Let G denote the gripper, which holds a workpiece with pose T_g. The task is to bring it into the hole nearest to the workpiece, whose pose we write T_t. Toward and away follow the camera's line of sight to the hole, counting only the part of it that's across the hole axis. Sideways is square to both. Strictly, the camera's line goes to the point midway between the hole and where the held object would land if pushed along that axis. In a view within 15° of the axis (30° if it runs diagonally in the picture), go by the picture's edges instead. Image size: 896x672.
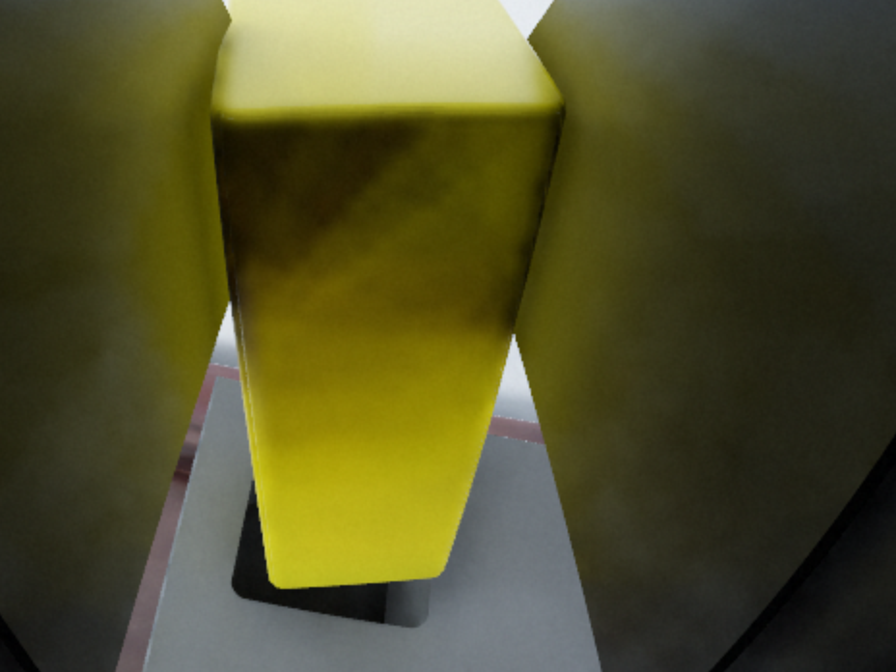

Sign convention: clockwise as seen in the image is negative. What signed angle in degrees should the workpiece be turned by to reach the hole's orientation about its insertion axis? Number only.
-11.3

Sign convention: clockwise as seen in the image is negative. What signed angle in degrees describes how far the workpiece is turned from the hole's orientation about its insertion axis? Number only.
11.3

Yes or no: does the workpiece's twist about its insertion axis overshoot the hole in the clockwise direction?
No

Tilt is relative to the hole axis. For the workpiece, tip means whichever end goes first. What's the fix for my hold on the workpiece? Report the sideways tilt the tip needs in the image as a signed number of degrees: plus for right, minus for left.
-11.2°

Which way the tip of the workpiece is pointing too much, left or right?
It points too much to the right.

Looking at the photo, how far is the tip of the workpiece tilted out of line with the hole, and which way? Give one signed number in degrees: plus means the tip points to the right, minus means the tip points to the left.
11.2°

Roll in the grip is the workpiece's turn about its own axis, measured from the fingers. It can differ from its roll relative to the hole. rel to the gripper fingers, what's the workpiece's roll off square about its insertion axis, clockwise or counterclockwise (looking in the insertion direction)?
counterclockwise

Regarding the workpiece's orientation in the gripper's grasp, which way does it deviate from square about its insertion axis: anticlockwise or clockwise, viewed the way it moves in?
Anticlockwise

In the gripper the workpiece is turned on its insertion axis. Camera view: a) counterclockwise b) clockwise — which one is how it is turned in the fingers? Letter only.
a
